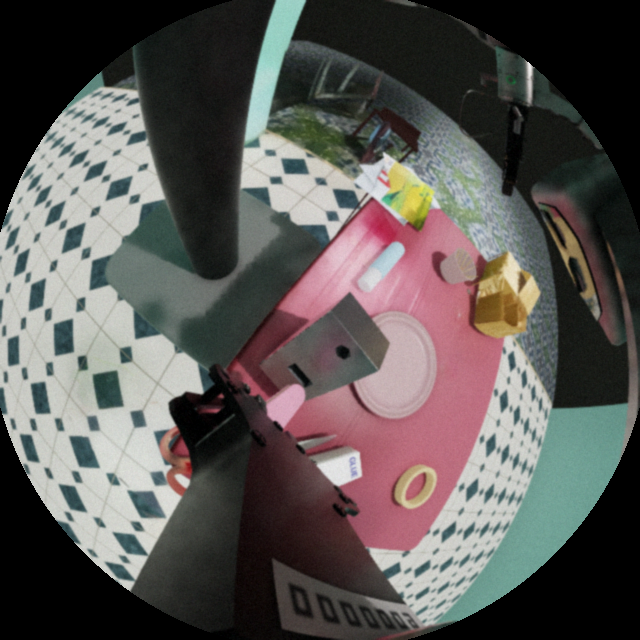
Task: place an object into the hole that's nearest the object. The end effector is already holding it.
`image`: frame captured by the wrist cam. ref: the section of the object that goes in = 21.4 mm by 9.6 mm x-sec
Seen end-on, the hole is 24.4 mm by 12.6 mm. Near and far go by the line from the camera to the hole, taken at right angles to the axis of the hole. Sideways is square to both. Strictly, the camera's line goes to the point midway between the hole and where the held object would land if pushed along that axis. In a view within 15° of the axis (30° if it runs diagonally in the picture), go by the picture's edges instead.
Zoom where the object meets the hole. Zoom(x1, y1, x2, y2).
zoom(250, 340, 350, 440)
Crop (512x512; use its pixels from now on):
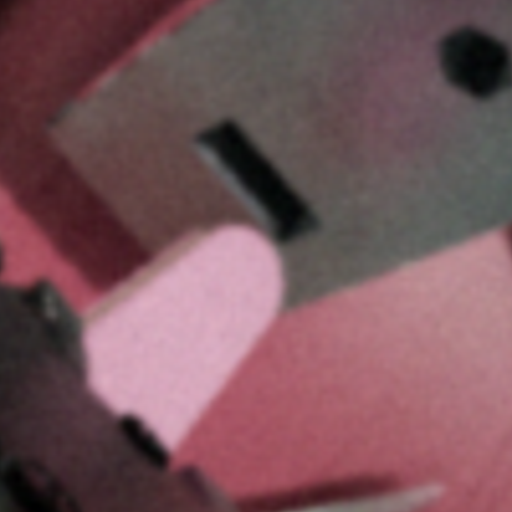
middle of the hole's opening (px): [255, 183]
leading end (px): [254, 251]
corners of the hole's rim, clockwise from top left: [189, 141], [229, 116], [324, 225], [280, 245]
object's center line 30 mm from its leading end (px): [136, 367]
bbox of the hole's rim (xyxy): [189, 116, 324, 245]
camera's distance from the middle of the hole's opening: 20.0 cm
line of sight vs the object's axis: 53.5°
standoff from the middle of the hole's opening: 14.6 mm
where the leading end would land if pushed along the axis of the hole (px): [299, 196]
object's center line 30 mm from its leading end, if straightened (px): [149, 380]

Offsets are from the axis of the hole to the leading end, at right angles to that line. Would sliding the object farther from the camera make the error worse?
No

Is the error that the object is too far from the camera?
No

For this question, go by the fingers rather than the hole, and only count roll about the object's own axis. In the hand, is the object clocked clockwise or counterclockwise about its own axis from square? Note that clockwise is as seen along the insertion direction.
clockwise

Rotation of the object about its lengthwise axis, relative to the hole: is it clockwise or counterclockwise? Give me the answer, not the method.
clockwise

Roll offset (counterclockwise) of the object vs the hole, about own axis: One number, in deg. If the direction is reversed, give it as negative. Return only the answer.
-9.4

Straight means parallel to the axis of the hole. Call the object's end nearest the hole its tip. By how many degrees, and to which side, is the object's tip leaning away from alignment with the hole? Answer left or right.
5.0 degrees, right
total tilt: 5.0°
